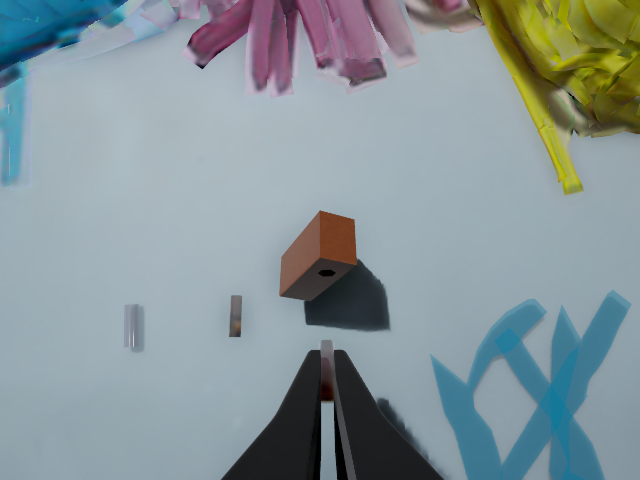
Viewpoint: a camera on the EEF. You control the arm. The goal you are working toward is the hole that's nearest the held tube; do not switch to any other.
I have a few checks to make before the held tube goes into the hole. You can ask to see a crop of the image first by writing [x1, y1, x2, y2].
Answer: [240, 250, 470, 480]
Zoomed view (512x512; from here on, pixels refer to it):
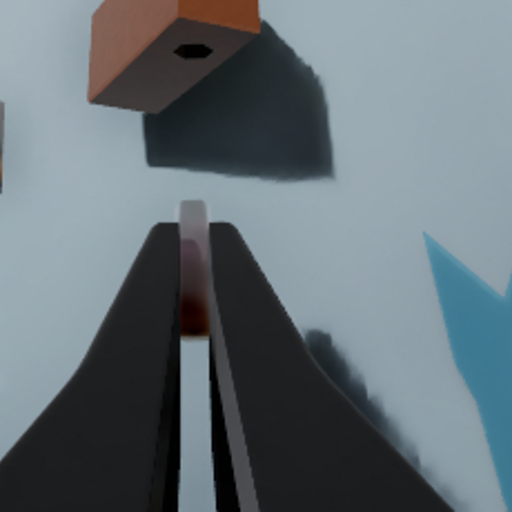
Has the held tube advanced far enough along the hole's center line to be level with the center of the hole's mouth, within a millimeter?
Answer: No
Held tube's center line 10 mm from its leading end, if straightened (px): [193, 284]
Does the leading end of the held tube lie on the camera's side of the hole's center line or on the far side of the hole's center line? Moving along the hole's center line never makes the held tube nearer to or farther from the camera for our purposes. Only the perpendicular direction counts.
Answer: Far side
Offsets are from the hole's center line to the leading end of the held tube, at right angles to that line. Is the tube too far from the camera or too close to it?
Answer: Too far from the camera, by 7.9 mm.
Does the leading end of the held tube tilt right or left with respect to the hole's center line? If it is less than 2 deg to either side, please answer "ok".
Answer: ok
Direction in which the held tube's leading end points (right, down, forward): [0.00, -0.75, 0.66]
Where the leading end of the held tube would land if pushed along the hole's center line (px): [191, 73]
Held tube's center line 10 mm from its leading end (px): [194, 279]
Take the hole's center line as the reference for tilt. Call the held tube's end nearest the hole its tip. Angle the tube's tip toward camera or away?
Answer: toward
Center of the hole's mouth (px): [193, 51]
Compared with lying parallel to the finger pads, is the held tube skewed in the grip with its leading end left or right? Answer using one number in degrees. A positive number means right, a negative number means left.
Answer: 0
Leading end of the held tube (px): [192, 207]
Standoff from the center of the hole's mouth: 0.0195 m
